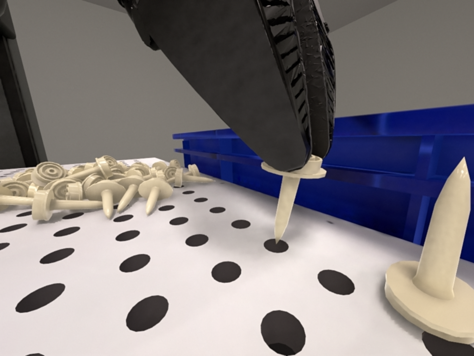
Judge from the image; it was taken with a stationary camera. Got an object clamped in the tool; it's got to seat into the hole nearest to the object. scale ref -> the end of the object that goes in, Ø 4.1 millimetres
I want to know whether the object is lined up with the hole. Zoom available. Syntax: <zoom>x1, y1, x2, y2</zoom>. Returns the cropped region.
<zoom>210, 180, 310, 280</zoom>
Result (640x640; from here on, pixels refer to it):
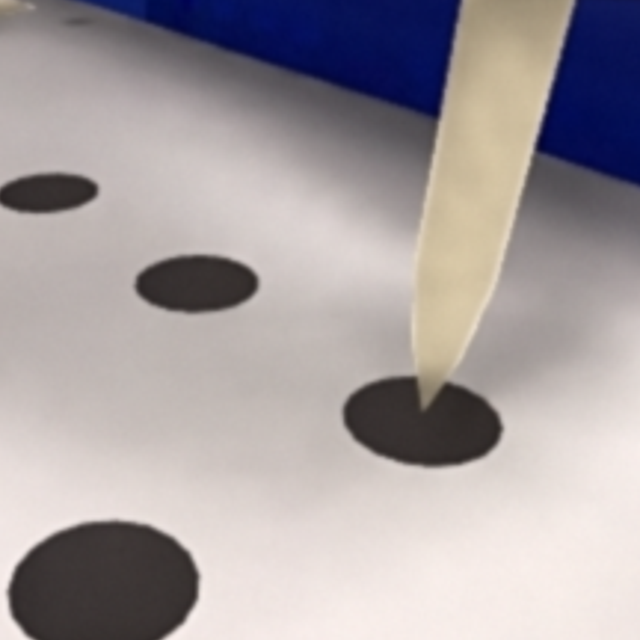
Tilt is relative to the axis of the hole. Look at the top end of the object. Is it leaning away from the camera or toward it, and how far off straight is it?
Toward the camera, 5 degrees
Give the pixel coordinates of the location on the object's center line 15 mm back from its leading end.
[469, 210]
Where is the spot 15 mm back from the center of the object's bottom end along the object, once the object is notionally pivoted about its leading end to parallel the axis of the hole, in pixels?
[427, 196]
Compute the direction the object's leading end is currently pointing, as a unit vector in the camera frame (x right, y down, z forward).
[-0.12, 0.94, 0.33]
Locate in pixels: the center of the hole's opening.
[421, 419]
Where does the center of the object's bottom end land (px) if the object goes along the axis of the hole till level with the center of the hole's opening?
[422, 418]
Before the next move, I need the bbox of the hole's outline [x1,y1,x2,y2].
[342, 376, 502, 467]
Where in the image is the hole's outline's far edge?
[422, 376]
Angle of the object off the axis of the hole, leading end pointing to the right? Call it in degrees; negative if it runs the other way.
-9
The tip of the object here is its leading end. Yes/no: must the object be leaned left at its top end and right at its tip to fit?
yes
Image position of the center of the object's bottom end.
[422, 412]
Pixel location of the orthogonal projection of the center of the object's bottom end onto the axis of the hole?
[421, 412]
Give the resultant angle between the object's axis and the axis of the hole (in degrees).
11
